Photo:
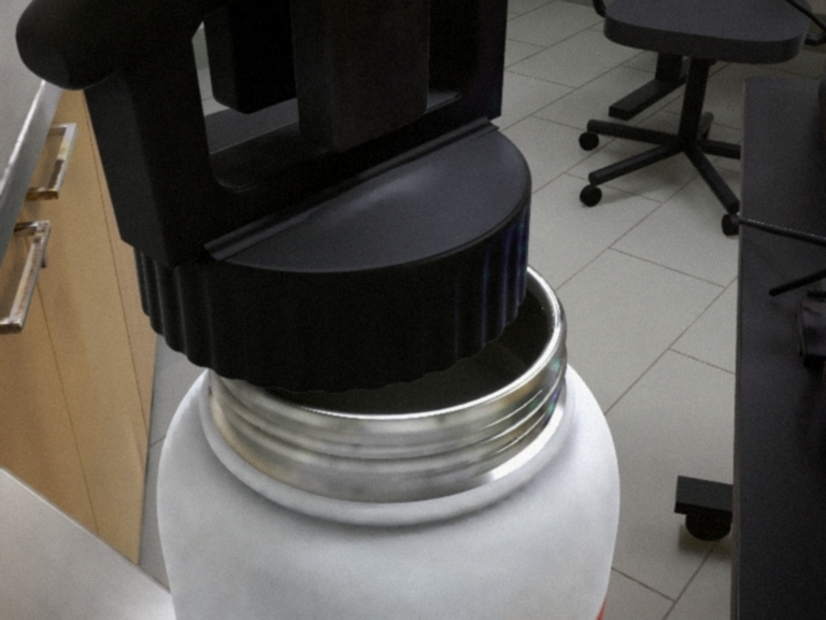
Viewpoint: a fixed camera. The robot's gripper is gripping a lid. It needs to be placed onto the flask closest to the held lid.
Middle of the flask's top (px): (387, 308)
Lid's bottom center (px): (335, 277)
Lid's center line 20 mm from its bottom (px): (331, 177)
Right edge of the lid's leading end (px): (524, 273)
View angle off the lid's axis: 57 deg
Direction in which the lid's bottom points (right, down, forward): [-0.02, 0.82, 0.57]
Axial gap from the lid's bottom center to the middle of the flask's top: 2.0 mm
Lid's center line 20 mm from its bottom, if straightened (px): (330, 176)
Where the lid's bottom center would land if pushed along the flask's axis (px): (335, 286)
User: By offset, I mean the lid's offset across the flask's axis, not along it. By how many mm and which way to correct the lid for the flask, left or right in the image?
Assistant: 9.1 mm right
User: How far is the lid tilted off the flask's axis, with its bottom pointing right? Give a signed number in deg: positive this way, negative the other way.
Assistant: -1
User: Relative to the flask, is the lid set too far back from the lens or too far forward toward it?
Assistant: Too far back from the lens, 7.8 mm.
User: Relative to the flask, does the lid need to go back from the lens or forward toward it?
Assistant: Forward toward the lens, 7.8 mm.
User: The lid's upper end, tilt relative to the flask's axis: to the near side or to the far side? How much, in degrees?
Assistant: Near side, 1 deg
